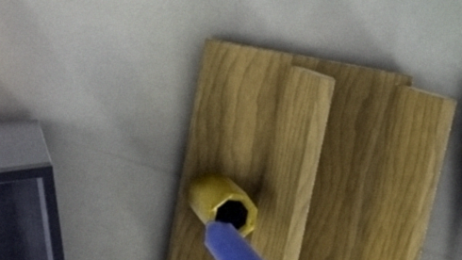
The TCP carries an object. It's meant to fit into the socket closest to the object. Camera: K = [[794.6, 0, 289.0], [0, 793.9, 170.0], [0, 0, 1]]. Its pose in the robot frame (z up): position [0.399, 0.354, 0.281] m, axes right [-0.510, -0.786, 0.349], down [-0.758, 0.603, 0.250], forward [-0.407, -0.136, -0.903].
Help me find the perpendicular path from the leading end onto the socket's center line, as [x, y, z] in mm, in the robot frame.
[-7.3, -7.6, 0.0]

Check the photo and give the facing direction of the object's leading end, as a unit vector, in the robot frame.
[-0.02, -0.01, -1.00]

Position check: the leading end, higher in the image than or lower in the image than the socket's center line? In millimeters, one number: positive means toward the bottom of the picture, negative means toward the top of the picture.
-2.0

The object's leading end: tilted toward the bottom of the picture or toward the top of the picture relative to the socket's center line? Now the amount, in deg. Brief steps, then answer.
Leading end at [209, 223]
20 mm back along its center line: [225, 243]
If it were straight, that would be at [227, 244]
The difference has a component of 0.6 px toward the top of the picture
At about 3.13 px/mm, that's 0.6 / 3.13 = 0.2 mm
Its tail end leans asin(0.2 / 20) = 1° that way, so its leading end points toward the bottom of the picture
Final answer: down, 1°

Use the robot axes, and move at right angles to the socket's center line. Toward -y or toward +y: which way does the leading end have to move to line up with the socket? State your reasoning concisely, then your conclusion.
Move to the right ≈ 10.3 mm, along [-0.54, -0.84, 0.00]
Move toward the bottom of the picture ≈ 2.0 mm, along [-0.84, 0.54, 0.00]
y: 10.3 × -0.84 + 2.0 × 0.54 = -7.6 mm
Final answer: -y

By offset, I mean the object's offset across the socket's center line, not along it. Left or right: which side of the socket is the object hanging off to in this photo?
left

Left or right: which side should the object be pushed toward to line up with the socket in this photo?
right

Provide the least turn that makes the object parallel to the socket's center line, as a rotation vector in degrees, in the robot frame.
[1, -1, 0]

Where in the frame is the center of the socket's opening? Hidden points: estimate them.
[232, 217]

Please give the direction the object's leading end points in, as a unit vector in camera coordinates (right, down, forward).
[-0.33, -0.24, 0.91]

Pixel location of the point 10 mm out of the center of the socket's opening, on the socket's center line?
[241, 226]

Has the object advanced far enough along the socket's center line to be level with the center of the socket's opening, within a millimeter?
no

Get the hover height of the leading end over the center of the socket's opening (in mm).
9.2 mm

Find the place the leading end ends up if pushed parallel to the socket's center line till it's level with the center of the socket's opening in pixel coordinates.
[202, 215]
